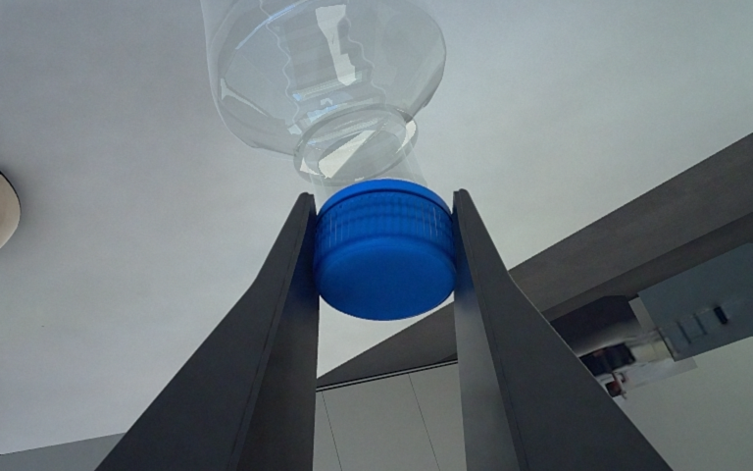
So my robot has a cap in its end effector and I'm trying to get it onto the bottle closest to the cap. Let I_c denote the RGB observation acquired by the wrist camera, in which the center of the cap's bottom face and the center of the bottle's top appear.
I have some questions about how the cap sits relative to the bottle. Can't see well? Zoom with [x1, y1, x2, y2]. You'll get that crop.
[280, 70, 540, 330]
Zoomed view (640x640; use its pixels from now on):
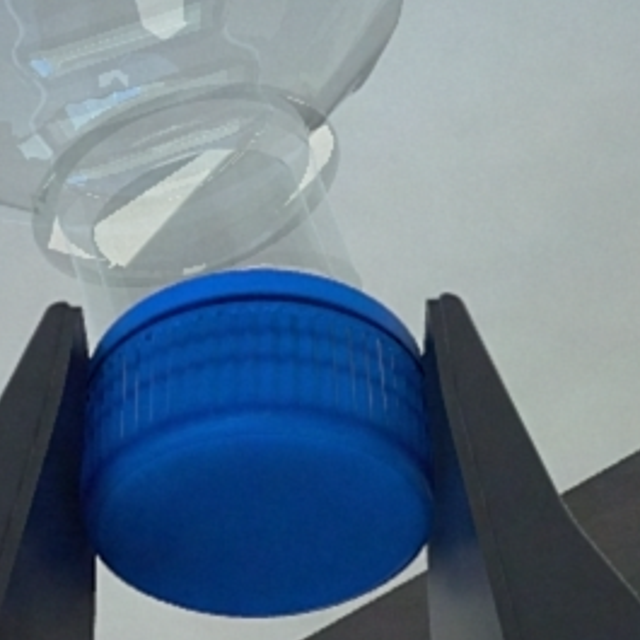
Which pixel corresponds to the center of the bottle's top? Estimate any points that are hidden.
[234, 332]
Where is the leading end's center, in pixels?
[255, 389]
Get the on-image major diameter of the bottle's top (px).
272 px
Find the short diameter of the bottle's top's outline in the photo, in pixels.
121 px
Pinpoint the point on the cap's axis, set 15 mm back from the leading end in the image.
[260, 520]
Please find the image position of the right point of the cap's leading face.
[424, 361]
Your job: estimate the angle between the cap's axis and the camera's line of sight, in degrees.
49.7°
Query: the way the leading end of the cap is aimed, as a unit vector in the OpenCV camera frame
[-0.02, -0.77, 0.64]
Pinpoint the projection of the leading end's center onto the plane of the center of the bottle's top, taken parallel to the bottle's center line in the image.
[233, 323]
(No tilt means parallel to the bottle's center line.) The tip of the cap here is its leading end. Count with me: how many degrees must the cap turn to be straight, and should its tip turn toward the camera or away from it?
17.9 degrees, toward the camera.
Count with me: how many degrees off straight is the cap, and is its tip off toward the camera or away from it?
17.9 degrees, away from the camera.
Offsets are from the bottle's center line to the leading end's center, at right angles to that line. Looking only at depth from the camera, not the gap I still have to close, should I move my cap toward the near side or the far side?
Toward the far side.
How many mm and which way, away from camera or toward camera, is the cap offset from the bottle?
1.8 mm toward the camera.
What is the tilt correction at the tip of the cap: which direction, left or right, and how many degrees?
Left, 12.8°
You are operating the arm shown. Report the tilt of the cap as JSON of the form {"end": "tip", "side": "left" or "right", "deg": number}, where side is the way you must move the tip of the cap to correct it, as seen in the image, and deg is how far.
{"end": "tip", "side": "left", "deg": 12.8}
